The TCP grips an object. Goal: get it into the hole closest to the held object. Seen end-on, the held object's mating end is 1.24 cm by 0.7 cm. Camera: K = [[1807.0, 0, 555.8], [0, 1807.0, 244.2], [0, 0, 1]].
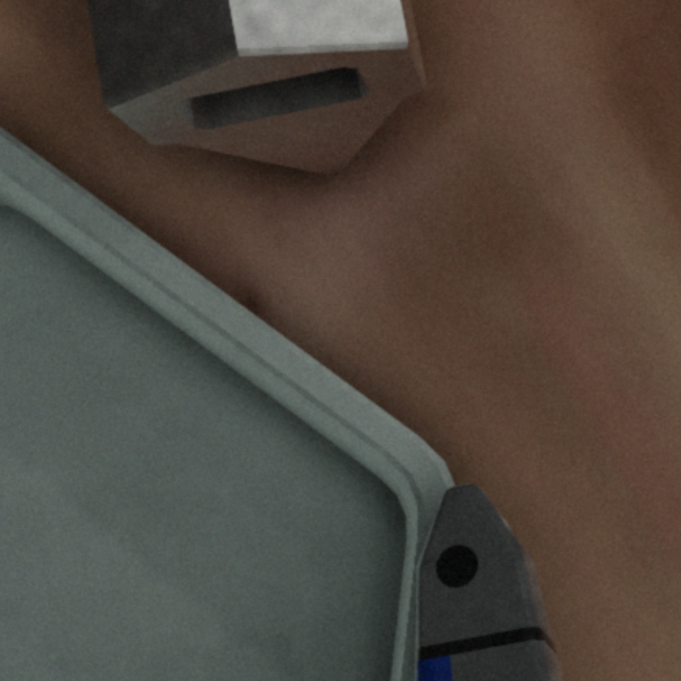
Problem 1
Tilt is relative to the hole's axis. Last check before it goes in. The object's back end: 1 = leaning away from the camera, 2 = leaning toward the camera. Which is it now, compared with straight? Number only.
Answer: 2
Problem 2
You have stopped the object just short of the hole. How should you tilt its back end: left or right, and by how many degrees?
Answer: Right, 5°
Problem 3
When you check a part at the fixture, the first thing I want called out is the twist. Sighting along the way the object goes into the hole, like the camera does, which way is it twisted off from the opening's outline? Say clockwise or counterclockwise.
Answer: counterclockwise
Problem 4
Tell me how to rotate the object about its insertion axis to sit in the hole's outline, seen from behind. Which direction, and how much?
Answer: Clockwise, 7 degrees
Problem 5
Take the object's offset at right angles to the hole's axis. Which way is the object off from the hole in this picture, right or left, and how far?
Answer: Right, 11 mm
